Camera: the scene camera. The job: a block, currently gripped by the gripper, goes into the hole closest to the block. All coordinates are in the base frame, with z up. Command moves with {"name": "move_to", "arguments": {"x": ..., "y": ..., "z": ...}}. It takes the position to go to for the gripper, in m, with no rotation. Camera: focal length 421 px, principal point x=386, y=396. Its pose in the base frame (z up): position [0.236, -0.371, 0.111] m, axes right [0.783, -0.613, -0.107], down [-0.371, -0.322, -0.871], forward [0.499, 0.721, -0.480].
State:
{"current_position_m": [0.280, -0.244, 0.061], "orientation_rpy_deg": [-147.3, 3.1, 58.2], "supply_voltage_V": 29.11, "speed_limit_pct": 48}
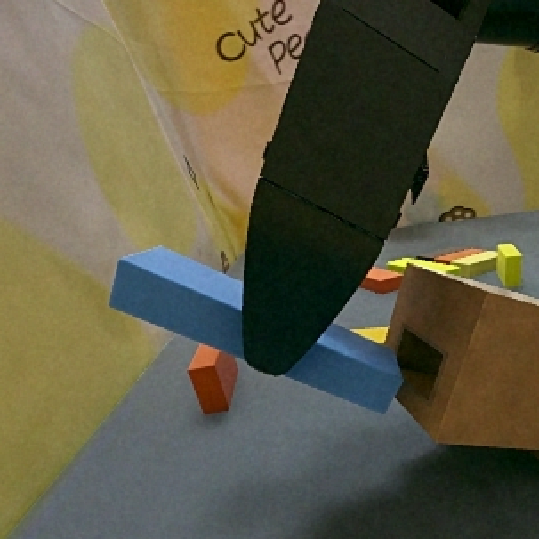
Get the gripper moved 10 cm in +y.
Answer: {"name": "move_to", "arguments": {"x": 0.280, "y": -0.144, "z": 0.061}}
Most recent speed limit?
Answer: 48%
